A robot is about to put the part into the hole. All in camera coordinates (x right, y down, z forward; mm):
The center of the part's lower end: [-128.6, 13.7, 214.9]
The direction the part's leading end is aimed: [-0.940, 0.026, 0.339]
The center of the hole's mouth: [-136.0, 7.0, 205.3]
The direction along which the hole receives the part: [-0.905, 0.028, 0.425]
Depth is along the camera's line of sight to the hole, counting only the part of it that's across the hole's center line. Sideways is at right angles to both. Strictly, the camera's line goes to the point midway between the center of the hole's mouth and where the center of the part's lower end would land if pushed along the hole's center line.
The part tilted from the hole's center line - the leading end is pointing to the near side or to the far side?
Near side

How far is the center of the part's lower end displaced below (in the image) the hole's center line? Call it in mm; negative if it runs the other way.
6

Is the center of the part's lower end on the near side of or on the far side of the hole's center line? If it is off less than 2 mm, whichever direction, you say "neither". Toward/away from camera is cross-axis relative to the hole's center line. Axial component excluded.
Far side
